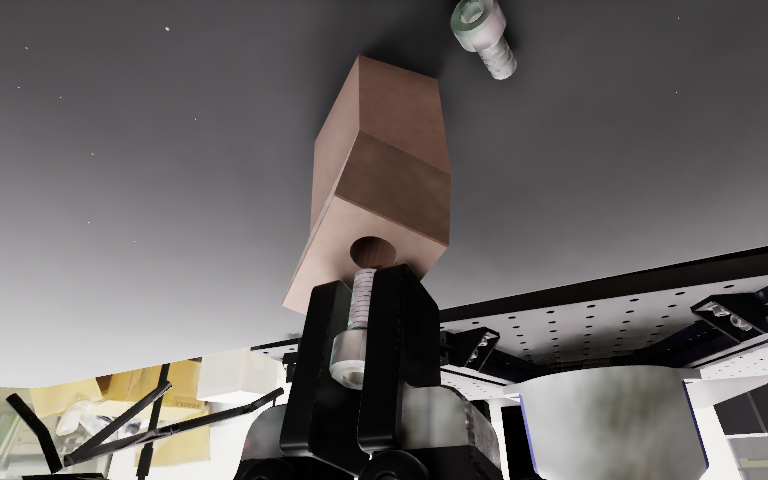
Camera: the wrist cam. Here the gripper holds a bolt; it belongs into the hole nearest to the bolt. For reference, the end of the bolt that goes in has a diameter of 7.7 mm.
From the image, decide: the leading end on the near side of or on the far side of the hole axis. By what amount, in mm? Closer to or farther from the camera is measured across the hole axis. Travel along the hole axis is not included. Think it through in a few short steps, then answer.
Leading end at (370, 278), hole at (373, 254)
Gap along the axis ≈ 1.0 mm
Pushed straight in, it lands at (371, 275)
Its miss has a component of 20.5 px to the far side
Scale that way ≈ 3.01 px/mm
Offset = 20.5 / 3.01 = 6.8 mm
=> far side, 6.8 mm
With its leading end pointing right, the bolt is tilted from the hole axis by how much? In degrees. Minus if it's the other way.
-5
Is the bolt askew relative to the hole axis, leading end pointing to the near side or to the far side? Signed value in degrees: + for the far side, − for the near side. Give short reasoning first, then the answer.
Leading end at (370, 278)
20 mm back along its center line: (361, 356)
If it were straight, that would be at (355, 348)
The difference has a component of 7.0 px to the far side
At about 2.78 px/mm, that's 7.0 / 2.78 = 2.5 mm
Its rear end leans asin(2.5 / 20) = 7° that way, so its leading end points to the near side
=> -7
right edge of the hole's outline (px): (397, 259)
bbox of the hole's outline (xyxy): [349, 236, 397, 271]
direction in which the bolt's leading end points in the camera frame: [0.07, -0.75, 0.66]
